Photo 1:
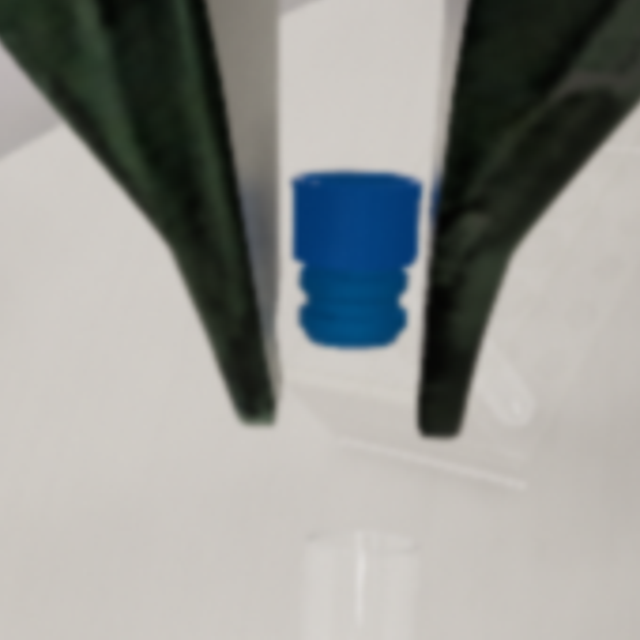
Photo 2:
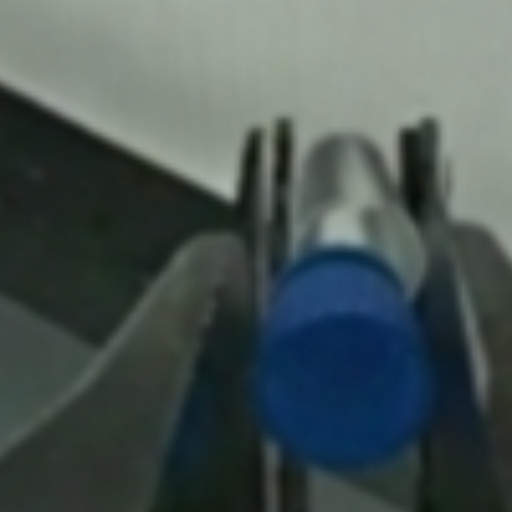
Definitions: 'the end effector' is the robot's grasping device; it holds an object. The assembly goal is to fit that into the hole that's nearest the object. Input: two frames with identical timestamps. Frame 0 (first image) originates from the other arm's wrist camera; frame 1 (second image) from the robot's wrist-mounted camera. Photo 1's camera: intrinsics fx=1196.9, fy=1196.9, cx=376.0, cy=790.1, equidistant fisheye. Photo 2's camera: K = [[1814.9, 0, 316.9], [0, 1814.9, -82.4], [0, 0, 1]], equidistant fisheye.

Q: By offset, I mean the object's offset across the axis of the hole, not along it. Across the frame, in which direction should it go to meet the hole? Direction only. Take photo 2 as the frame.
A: right
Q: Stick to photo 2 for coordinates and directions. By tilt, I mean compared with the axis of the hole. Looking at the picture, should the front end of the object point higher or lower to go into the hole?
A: lower
